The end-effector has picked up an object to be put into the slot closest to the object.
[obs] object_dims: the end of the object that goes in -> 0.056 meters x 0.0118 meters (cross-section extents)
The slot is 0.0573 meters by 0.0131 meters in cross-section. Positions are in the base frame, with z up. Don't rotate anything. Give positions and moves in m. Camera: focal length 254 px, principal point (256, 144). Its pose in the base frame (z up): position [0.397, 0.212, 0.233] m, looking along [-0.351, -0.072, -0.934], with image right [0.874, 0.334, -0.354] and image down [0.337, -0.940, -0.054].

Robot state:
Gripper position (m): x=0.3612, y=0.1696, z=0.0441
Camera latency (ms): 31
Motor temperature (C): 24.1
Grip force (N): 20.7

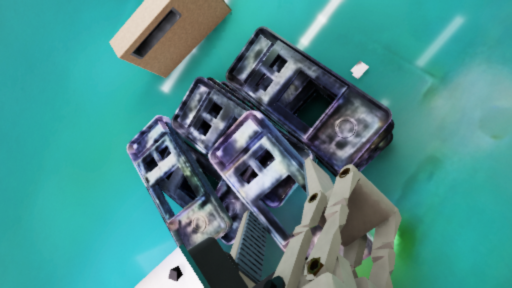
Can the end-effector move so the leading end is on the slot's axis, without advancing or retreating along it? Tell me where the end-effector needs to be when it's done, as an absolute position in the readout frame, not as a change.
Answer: x=0.3553, y=0.1604, z=0.0318
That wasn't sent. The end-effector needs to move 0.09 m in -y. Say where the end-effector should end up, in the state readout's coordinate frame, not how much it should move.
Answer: x=0.3612, y=0.0796, z=0.0441
